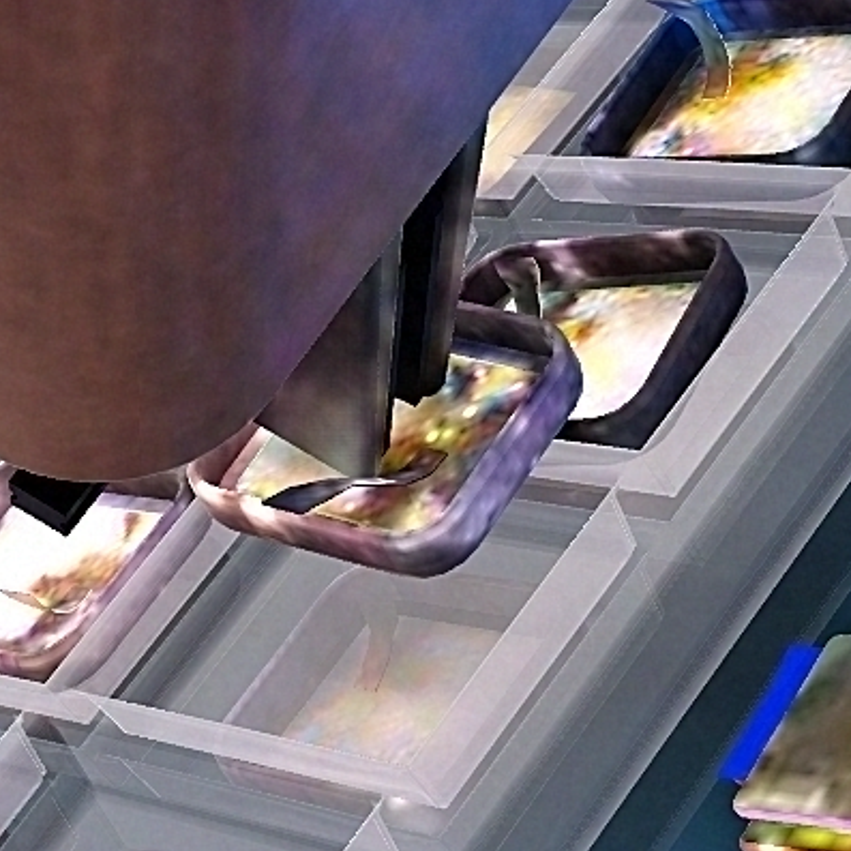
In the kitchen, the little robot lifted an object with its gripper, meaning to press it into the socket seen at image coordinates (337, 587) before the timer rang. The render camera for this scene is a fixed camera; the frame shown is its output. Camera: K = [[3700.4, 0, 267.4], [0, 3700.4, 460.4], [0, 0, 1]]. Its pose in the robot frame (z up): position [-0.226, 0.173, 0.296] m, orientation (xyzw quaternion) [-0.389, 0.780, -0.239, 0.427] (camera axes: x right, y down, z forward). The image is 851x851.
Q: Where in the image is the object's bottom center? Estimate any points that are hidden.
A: (398, 449)
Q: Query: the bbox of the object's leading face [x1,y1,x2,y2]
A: [194, 316, 607, 595]
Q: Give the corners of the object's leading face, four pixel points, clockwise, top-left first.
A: (348, 316), (607, 371), (452, 595), (194, 524)
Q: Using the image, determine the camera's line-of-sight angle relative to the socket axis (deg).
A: 56
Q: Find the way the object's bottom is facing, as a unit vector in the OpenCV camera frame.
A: [0.41, 0.65, 0.64]
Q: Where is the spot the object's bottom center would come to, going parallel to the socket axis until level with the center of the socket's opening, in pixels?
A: (420, 483)
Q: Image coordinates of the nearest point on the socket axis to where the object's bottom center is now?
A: (313, 553)
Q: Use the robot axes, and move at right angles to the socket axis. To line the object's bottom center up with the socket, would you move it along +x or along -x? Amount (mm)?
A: 8.6 mm -x
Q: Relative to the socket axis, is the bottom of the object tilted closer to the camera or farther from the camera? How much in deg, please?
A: 9 degrees farther
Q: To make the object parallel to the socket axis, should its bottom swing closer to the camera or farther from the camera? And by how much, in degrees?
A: 9 degrees closer
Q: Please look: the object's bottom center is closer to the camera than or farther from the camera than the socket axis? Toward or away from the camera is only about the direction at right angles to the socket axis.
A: farther
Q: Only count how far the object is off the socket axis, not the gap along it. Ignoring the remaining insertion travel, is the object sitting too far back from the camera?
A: Yes.
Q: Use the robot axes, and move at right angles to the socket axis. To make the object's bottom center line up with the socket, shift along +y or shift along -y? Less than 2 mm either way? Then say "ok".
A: +y
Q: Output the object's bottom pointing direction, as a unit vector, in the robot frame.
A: [0.15, 0.02, -0.99]
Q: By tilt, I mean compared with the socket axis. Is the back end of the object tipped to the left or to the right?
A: right
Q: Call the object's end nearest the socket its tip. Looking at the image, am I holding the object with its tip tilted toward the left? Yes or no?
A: Yes
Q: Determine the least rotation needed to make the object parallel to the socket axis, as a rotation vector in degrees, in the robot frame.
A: [-1, 9, 0]
